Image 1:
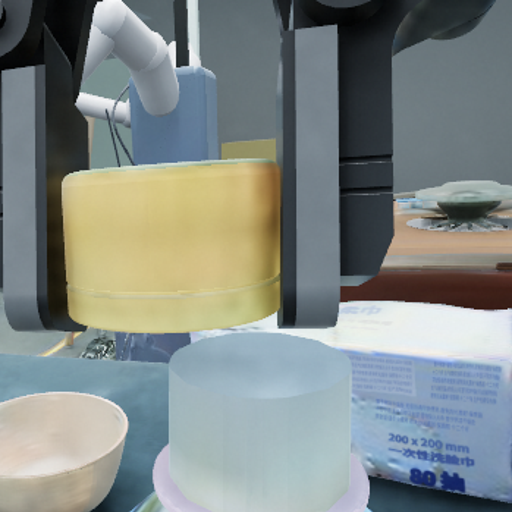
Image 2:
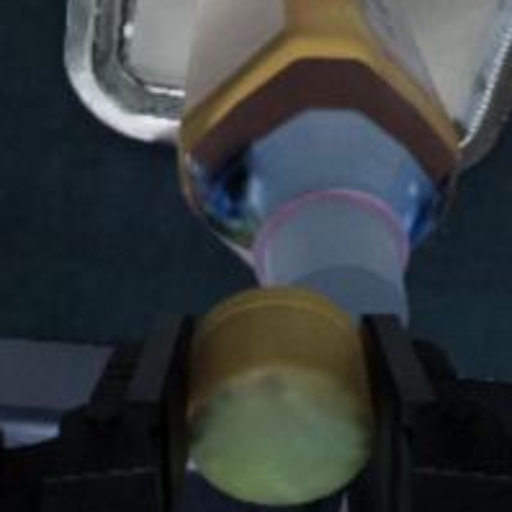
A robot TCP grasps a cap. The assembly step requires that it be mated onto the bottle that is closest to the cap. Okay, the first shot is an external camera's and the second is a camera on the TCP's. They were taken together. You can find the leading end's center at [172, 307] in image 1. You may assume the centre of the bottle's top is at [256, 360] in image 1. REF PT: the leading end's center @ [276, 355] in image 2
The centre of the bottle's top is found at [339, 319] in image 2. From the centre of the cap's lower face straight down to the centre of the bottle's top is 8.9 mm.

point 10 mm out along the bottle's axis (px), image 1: [256, 298]
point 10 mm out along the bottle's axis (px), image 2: [344, 356]
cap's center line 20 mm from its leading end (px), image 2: [278, 436]
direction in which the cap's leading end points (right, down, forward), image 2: [-0.01, -0.44, 0.90]
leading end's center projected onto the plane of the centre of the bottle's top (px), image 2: [275, 322]
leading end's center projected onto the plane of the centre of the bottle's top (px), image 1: [175, 361]

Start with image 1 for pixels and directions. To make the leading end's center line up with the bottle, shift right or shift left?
right

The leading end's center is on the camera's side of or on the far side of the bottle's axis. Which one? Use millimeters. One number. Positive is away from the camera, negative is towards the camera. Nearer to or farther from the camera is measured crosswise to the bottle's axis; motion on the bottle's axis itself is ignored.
0.1

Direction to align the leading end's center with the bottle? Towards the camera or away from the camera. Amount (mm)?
towards, 0.1 mm

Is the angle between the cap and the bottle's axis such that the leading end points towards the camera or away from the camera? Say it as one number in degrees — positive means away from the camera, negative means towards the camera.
-4

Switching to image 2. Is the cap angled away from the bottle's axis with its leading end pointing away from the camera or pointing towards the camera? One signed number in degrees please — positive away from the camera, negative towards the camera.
4
